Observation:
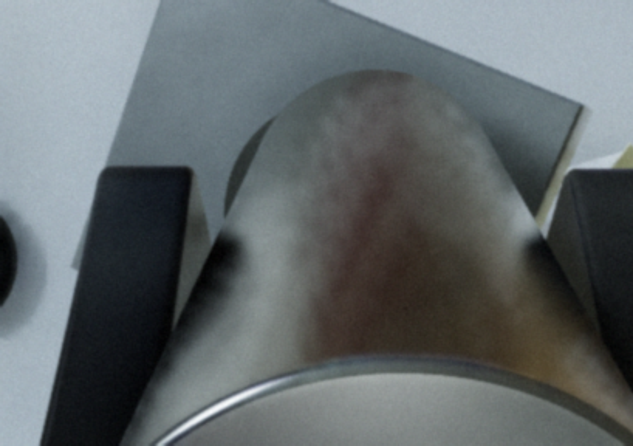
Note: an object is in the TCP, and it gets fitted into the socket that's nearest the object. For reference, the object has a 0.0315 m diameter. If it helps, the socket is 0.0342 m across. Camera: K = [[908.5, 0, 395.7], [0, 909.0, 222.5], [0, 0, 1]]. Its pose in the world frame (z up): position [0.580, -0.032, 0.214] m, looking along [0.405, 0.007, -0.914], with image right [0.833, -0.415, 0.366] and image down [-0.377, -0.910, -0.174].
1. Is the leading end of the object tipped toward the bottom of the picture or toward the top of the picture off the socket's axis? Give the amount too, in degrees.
16° up
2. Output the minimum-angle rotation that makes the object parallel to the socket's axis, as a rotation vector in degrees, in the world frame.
[-14, -9, -11]
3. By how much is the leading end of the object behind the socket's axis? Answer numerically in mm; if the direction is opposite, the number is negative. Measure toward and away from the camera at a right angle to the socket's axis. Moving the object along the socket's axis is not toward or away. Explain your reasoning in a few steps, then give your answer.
Leading end at (375,193), socket at (335,218)
Gap along the axis ≈ 11.4 mm
Pushed straight in, it lands at (396,187)
Its miss has a component of 67.8 px toward the viewer
Scale that way ≈ 6.81 px/mm
Offset = 67.8 / 6.81 = 10.0 mm
Answer: -10.0
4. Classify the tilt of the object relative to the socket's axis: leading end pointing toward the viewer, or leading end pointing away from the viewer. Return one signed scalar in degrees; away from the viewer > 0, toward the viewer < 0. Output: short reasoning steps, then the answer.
Leading end at (375,193)
50 mm back along its center line: (383,382)
If it were straight, that would be at (200,240)
The difference has a component of 118.5 px toward the viewer
At about 12.45 px/mm, that's 118.5 / 12.45 = 9.5 mm
Its back end leans asin(9.5 / 50) = 11° that way, so its leading end points away from the viewer
Answer: +11
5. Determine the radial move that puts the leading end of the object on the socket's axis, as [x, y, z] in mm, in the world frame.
[-7.9, -0.2, -6.3]
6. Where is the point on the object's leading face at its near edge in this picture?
(492,151)
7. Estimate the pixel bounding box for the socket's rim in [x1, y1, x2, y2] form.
[224, 98, 452, 336]
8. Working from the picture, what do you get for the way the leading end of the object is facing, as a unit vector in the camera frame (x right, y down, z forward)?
[-0.03, -0.31, 0.95]
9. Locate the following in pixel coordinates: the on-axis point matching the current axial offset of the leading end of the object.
(308,227)
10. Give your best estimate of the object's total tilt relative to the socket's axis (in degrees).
20
